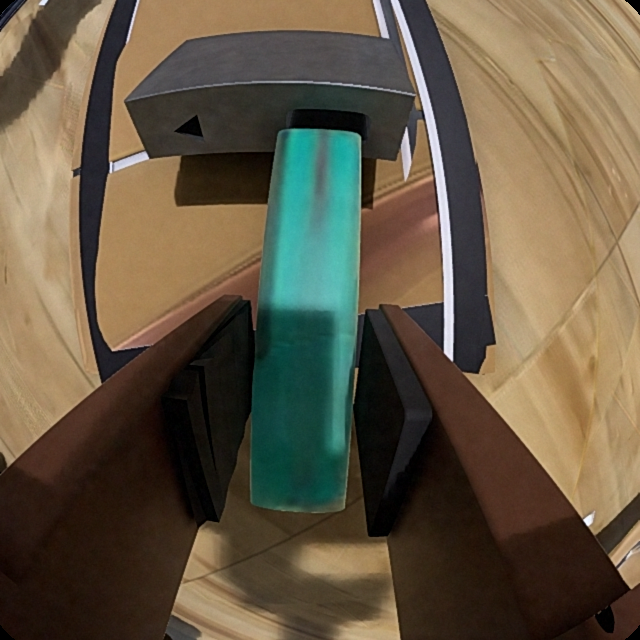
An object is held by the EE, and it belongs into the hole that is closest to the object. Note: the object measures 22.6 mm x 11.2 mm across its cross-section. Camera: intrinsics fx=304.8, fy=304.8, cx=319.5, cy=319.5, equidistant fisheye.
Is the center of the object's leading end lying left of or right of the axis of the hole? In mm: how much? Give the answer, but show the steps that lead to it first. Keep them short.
Leading end at (319, 137), hole at (328, 127)
Gap along the axis ≈ 2.4 mm
Pushed straight in, it lands at (319, 132)
Its miss has a component of 7.9 px left
Scale that way ≈ 3.57 px/mm
Offset = 7.9 / 3.57 = 2.2 mm
So: Left, 2.2 mm
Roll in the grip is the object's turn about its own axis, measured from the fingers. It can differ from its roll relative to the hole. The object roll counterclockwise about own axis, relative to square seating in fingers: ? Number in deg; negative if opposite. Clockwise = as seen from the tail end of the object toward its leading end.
-1
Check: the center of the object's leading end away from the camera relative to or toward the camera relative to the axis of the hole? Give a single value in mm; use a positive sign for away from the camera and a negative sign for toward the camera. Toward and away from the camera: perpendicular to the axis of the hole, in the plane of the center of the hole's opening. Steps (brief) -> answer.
Leading end at (319, 137), hole at (328, 127)
Gap along the axis ≈ 2.4 mm
Pushed straight in, it lands at (319, 132)
Its miss has a component of 6.1 px away from the camera
Scale that way ≈ 2.78 px/mm
Offset = 6.1 / 2.78 = 2.2 mm
So: +2.2
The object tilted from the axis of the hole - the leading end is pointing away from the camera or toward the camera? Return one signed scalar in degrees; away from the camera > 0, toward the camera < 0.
-15
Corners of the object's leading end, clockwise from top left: (279, 124), (360, 128), (355, 151), (282, 147)
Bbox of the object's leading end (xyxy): [279, 124, 360, 151]
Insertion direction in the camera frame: [0.05, -0.94, 0.35]
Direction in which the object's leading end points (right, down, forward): [0.06, -0.99, 0.09]
